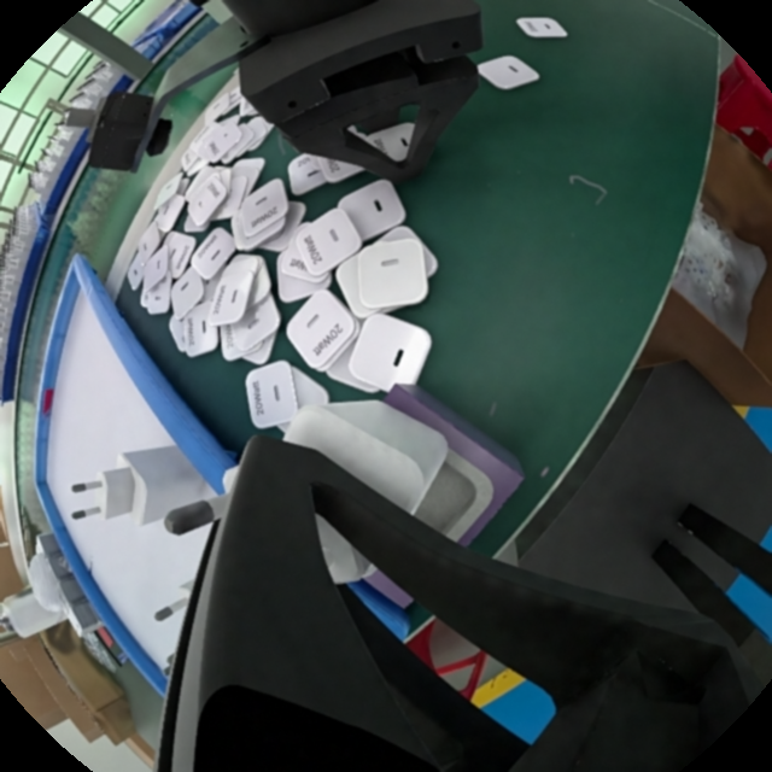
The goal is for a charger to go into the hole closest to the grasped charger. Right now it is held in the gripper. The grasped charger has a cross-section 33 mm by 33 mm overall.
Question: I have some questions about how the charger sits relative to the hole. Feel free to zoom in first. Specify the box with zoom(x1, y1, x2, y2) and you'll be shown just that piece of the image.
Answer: zoom(290, 260, 660, 630)
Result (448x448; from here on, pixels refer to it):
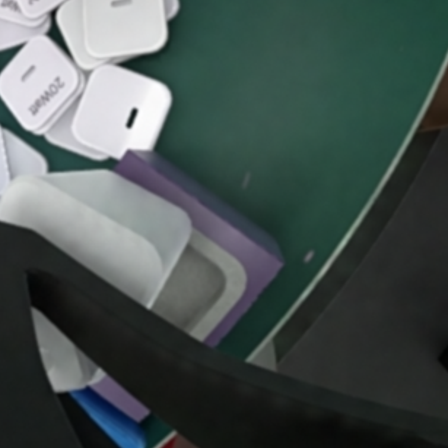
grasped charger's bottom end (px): [120, 241]
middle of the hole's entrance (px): [148, 288]
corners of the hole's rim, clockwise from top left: [134, 203], [236, 278], [161, 364], [70, 294]
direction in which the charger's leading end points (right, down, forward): [0.29, 0.02, 0.96]
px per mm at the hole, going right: 3.4
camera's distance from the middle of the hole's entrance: 11.7 cm
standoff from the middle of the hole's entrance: 2.0 mm
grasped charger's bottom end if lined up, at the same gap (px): [147, 290]
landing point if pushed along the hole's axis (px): [122, 240]
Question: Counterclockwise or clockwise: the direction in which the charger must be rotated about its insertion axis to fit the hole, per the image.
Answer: clockwise
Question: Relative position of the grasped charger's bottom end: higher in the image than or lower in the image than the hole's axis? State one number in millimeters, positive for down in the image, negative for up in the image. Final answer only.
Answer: -13.8
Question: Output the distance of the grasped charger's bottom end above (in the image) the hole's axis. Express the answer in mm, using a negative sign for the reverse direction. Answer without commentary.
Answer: 13.8
